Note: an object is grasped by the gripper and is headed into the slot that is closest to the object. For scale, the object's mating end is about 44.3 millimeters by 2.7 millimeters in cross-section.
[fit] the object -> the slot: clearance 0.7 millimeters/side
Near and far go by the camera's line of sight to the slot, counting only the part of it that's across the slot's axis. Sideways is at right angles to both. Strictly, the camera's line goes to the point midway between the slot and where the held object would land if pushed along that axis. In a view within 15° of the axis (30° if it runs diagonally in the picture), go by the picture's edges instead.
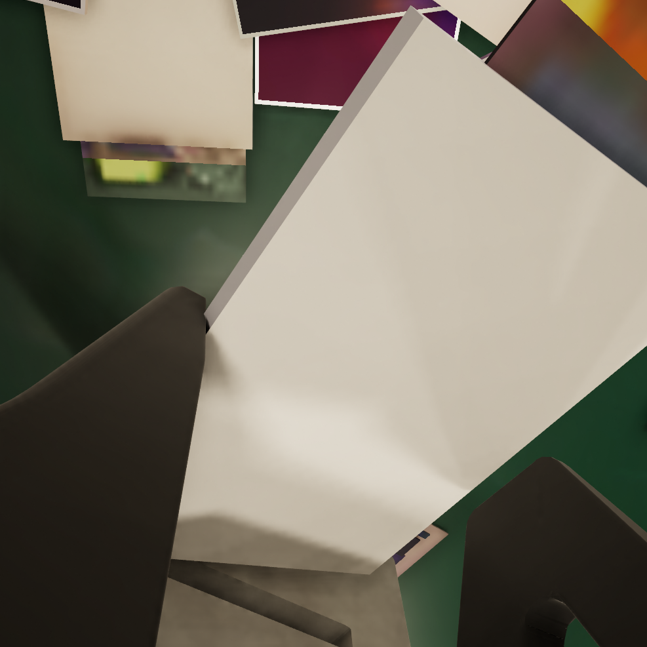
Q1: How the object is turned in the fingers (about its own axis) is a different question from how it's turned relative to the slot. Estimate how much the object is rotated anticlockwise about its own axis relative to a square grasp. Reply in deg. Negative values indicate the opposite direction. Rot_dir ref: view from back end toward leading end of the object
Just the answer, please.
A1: +16
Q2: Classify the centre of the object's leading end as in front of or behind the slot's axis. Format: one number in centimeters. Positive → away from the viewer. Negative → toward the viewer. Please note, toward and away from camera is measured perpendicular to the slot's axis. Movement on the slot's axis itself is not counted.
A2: -0.66
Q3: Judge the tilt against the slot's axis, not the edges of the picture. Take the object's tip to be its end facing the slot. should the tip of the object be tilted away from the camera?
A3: no
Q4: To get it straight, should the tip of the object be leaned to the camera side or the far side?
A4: Lean it 8° to the camera side.
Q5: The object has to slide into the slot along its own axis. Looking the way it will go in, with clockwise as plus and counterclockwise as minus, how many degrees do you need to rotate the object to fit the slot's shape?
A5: +16°
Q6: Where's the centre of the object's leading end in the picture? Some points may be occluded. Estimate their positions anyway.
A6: [235, 555]
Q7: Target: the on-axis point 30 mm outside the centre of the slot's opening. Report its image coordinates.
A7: [358, 457]
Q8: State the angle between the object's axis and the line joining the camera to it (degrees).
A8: 40
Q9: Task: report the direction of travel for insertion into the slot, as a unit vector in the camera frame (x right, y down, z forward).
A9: [-0.61, 0.71, 0.34]
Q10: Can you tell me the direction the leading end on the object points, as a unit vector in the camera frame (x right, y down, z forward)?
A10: [-0.57, 0.68, 0.46]
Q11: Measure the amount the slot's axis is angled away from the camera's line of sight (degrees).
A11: 46
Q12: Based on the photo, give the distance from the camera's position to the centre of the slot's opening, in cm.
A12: 9.7 cm
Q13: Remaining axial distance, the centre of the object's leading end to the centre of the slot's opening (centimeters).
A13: 1.08 cm
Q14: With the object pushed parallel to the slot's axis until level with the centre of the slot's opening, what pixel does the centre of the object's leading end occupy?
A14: [190, 601]
